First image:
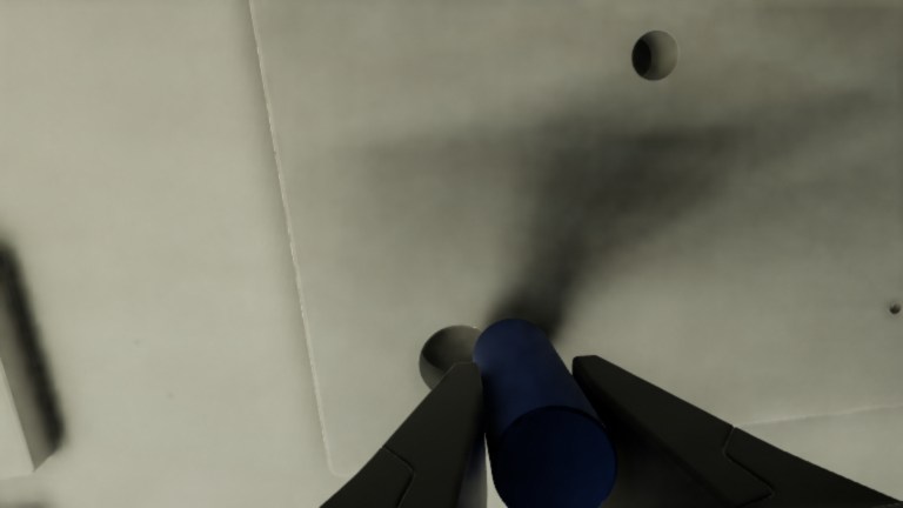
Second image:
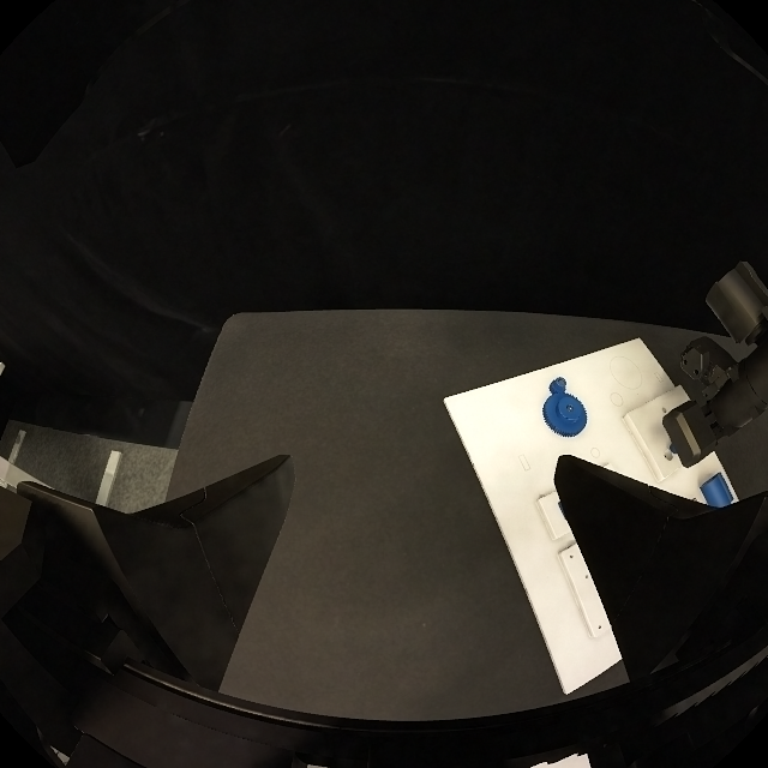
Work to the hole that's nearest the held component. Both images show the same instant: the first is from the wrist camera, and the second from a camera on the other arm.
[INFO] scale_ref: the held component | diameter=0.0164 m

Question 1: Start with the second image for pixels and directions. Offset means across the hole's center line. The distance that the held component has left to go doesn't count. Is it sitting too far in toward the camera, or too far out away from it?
Too far out away from it
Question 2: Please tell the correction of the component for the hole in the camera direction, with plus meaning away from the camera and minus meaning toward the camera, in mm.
-10.9 mm
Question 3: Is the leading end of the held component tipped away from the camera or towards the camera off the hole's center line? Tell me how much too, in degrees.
2° away
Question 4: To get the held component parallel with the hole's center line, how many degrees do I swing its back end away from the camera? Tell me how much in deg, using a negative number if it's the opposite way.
2
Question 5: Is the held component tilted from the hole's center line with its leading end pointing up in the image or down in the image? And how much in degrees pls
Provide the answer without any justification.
7° down
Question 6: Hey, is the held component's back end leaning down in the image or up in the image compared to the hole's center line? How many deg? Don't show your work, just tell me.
7° up
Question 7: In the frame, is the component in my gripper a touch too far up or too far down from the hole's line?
up
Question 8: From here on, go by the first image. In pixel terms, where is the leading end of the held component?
[512, 356]
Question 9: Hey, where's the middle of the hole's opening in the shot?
[459, 362]
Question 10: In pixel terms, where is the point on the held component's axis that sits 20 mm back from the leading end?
[525, 390]
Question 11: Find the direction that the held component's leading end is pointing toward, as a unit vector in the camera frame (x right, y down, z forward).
[-0.02, -0.13, 0.99]
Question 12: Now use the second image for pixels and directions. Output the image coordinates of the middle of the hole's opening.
[668, 454]
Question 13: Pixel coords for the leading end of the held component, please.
[673, 449]
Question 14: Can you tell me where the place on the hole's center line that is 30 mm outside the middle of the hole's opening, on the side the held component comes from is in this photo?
[681, 445]
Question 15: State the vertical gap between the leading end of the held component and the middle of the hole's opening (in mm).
4.7
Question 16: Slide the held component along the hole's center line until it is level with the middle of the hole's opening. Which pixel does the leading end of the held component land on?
[671, 450]
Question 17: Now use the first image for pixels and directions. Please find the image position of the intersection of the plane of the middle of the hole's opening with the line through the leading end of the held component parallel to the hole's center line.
[508, 347]
